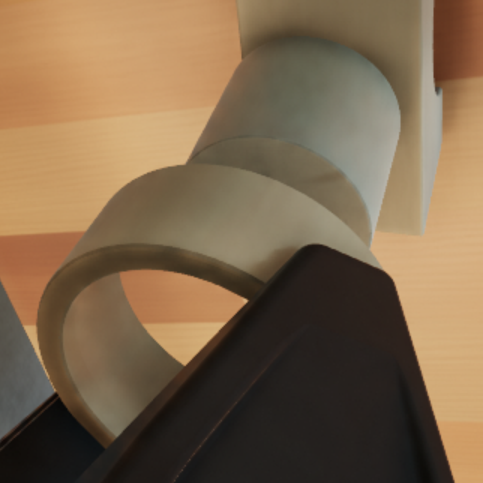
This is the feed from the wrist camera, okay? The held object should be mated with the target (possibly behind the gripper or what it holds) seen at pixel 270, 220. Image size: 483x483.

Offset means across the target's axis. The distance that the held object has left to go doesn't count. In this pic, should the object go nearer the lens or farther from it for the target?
Farther
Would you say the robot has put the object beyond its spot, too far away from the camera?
No
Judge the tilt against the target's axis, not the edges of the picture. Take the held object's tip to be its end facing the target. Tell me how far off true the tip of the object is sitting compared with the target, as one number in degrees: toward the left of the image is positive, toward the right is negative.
-5°
